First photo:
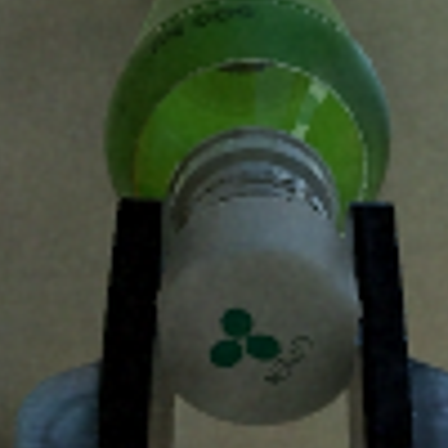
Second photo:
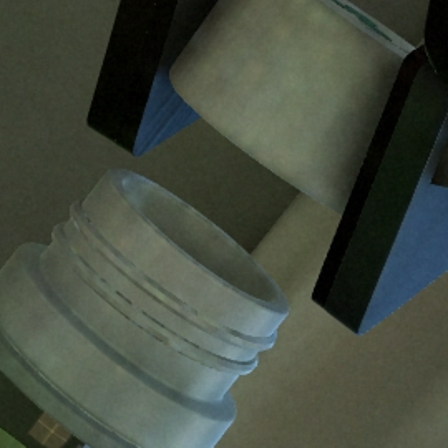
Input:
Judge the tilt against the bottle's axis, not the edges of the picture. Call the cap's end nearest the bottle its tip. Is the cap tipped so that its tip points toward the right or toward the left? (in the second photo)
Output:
Its tip points toward the right.

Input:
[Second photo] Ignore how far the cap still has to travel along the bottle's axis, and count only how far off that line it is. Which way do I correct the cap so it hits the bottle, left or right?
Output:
left

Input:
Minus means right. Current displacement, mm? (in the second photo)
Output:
-1 mm

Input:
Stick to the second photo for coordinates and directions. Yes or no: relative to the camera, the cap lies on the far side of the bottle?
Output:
Yes

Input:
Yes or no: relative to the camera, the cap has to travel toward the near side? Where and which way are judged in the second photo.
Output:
Yes
